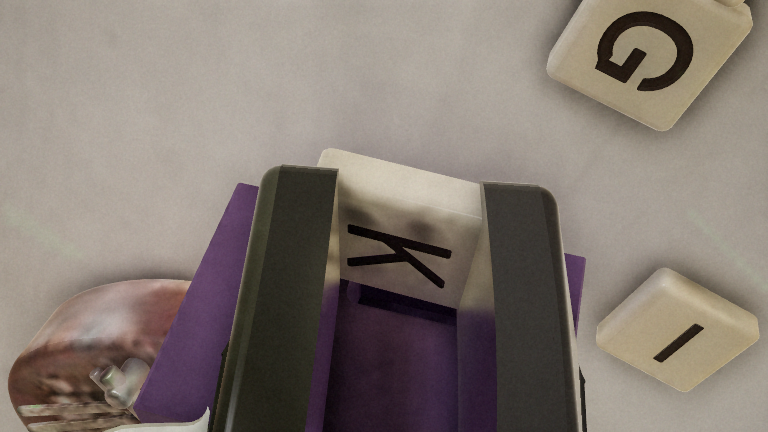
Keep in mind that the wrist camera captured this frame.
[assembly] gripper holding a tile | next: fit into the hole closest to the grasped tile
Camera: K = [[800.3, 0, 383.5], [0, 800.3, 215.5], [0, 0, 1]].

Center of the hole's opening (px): (440, 294)
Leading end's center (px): (396, 278)
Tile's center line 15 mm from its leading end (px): (404, 208)
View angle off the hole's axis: 31°
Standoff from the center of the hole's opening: 2.5 mm
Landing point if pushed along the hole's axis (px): (396, 289)

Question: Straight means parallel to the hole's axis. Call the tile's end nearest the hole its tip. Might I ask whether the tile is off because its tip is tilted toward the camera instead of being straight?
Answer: No

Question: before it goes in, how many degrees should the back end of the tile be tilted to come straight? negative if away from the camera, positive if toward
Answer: -3°

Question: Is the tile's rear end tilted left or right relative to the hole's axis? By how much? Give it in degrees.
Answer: Right, 2°

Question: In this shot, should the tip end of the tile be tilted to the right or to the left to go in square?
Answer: It should be tilted to the right.

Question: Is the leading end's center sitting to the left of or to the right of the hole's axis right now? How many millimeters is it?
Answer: Left, 5.4 mm

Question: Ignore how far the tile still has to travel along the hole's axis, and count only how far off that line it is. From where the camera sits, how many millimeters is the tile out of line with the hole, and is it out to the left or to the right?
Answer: 5.4 mm, to the left

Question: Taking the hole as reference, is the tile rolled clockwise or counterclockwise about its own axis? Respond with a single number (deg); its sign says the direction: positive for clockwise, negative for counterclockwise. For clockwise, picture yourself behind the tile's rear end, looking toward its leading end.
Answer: 1

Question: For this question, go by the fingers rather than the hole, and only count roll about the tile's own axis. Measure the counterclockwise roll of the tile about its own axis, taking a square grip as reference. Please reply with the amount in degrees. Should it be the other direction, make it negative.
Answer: -13
